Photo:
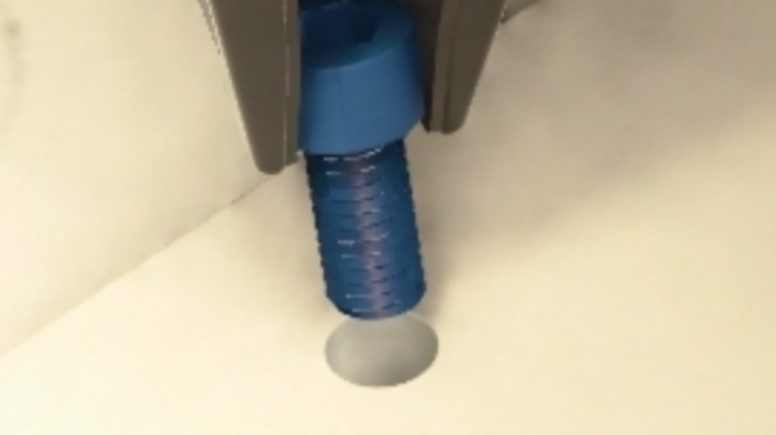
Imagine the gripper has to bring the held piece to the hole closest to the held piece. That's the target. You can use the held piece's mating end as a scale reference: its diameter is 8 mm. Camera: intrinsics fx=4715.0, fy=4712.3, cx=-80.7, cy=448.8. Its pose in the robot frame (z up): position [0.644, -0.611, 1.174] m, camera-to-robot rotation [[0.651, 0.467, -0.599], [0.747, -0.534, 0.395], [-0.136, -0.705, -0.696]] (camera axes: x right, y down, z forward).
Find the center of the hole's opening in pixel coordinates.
(381, 346)
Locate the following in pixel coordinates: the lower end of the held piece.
(376, 293)
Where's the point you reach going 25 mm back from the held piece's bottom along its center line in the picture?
(335, 28)
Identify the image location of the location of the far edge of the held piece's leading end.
(374, 265)
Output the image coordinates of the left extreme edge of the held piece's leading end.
(325, 300)
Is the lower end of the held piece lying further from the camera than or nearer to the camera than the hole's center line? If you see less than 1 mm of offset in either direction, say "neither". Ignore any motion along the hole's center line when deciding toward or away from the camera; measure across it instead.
neither
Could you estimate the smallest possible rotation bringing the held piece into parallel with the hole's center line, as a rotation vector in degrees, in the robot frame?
[4, 9, 0]
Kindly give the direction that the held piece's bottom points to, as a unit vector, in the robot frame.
[0.16, -0.08, -0.98]
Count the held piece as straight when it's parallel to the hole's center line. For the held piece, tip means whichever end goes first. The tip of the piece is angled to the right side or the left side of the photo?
It is angled to the right side.
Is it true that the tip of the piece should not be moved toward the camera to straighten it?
Yes
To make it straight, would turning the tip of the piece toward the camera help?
No
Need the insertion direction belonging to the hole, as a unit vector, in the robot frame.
[0.00, 0.00, -1.00]
